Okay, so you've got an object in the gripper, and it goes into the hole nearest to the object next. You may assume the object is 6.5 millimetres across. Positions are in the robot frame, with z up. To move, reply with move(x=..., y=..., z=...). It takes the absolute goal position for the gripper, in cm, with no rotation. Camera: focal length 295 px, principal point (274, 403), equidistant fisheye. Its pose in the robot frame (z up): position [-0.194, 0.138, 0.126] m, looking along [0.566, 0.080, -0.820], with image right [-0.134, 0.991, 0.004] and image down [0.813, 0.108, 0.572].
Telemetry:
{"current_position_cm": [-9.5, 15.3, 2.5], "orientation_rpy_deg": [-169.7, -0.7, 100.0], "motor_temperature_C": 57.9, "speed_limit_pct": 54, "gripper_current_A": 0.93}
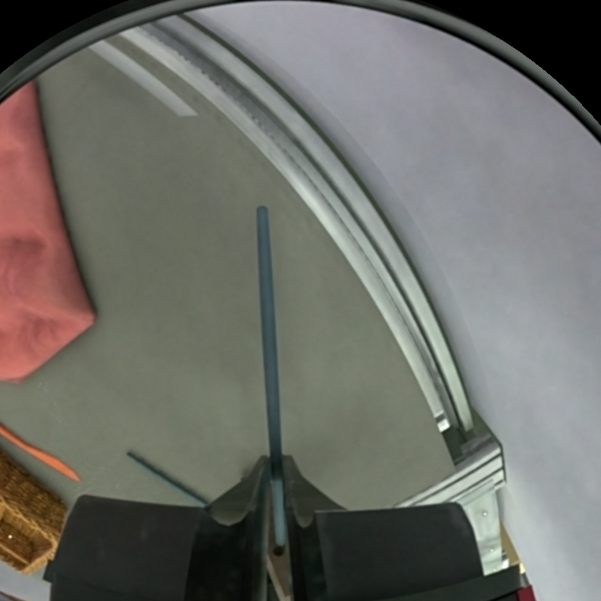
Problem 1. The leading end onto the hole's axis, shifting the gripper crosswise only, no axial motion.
move(x=-9.5, y=15.1, z=3.1)
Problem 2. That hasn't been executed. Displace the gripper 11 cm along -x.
move(x=-20.5, y=15.3, z=2.5)
